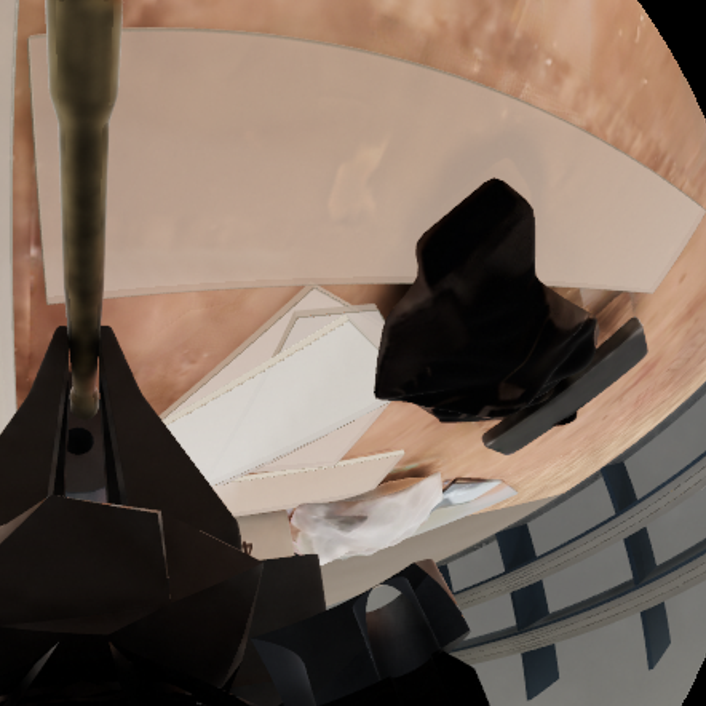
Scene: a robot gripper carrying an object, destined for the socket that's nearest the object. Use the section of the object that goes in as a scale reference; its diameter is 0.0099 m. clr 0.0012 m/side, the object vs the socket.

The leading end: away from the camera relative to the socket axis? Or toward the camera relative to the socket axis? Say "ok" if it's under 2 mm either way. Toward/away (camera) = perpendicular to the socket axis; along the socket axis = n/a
Away

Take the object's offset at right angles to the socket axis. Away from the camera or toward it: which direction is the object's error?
Away from the camera.

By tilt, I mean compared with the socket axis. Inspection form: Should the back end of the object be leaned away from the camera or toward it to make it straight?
The back end should be leaned 4° away from the camera.

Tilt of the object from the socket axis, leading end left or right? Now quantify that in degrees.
Right, 1°

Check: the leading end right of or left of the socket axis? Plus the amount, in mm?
Right, 2.3 mm

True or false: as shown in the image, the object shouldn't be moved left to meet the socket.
False
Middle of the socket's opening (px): x=78, y=440
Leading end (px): x=84, y=408
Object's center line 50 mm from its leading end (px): x=83, y=320
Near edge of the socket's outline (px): x=78, y=454
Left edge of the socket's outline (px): x=62, y=440
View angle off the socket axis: 28°
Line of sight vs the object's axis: 28°
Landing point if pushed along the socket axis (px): x=84, y=435
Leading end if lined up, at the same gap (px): x=78, y=414
